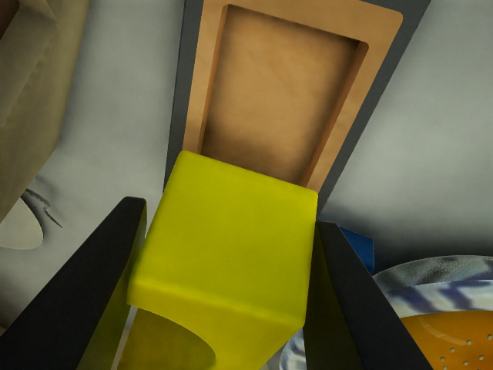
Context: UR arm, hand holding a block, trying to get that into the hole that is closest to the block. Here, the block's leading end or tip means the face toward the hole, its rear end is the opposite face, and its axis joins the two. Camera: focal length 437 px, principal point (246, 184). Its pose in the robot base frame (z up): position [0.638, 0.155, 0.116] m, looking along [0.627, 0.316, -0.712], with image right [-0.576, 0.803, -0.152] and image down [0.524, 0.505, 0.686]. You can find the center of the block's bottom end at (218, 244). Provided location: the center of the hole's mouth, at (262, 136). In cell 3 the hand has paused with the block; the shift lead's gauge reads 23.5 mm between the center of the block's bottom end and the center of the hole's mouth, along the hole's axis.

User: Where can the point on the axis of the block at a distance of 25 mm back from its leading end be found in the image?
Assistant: (195, 339)
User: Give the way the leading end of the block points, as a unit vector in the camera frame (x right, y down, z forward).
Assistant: [0.16, -0.74, 0.66]
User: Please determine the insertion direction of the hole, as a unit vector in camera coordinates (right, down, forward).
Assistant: [0.15, -0.69, 0.71]
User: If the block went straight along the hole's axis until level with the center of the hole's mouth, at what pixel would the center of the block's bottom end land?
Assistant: (234, 181)
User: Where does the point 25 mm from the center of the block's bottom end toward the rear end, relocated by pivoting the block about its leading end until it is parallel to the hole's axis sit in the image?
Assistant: (195, 336)
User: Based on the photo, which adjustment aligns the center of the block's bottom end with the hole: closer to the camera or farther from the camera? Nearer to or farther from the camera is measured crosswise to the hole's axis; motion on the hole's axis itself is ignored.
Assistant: closer
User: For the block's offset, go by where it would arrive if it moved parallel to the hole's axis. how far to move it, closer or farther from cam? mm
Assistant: closer, 18.4 mm
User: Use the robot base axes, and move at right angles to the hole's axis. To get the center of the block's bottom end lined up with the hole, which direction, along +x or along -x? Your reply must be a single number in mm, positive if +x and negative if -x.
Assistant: -18.6
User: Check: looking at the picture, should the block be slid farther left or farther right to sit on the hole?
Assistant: Farther right
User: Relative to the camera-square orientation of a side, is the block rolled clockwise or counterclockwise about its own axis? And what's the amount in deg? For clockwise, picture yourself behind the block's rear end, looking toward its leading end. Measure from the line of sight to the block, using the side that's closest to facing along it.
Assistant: clockwise, 6 deg
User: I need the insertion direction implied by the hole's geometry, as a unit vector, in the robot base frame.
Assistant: [0.00, 0.00, -1.00]
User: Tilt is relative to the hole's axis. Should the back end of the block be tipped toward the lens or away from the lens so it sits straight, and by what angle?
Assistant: Toward the lens, 4°
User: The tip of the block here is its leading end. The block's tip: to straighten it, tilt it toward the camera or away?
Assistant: Away, by 4°.
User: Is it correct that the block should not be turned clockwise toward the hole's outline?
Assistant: Yes
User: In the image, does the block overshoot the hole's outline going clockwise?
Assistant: Yes.
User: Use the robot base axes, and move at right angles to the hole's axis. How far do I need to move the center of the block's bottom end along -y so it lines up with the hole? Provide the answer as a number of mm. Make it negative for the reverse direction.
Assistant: 3.8
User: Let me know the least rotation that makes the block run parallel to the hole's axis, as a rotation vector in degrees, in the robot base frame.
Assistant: [2, -4, 0]
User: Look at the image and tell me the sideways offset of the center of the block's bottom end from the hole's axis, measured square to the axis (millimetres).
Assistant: 19.0 mm
